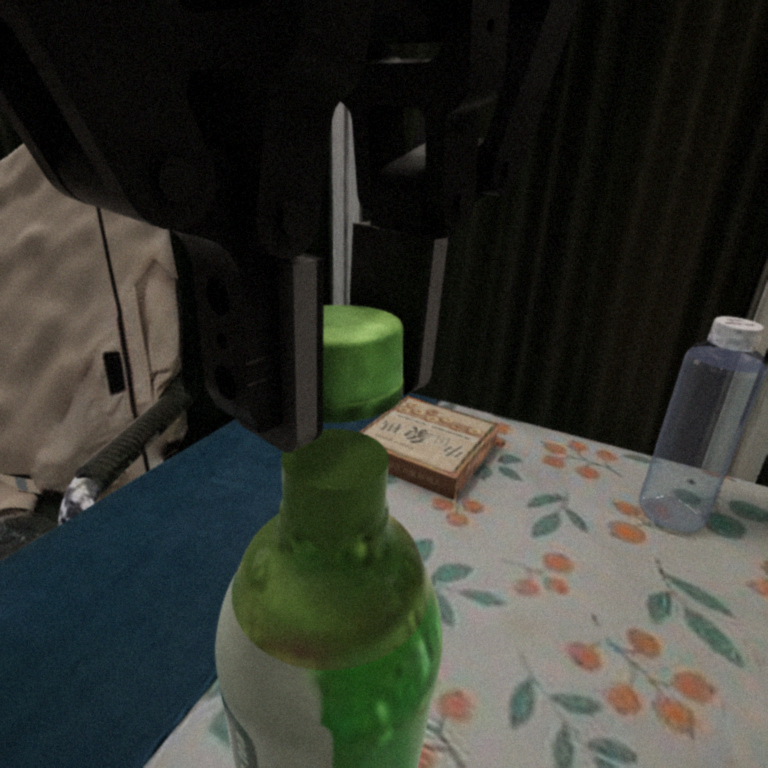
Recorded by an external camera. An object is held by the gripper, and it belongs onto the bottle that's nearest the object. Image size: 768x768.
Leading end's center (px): (336, 392)
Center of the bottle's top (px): (335, 456)
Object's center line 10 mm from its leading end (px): (334, 351)
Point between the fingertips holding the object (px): (336, 376)
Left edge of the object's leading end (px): (268, 394)
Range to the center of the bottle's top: 12.6 cm
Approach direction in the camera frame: [-0.05, 0.90, 0.43]
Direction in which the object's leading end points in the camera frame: [-0.01, 0.92, 0.39]
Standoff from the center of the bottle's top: 1.6 cm
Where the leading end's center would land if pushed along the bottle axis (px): (335, 451)
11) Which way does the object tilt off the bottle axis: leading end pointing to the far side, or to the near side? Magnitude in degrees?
3° to the near side
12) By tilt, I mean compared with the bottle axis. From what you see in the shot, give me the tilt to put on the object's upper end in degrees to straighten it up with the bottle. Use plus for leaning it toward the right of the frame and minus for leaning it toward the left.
2°
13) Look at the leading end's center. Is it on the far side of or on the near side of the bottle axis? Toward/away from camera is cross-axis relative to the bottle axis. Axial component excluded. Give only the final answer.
Far side
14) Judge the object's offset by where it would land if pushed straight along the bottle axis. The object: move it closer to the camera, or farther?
Closer
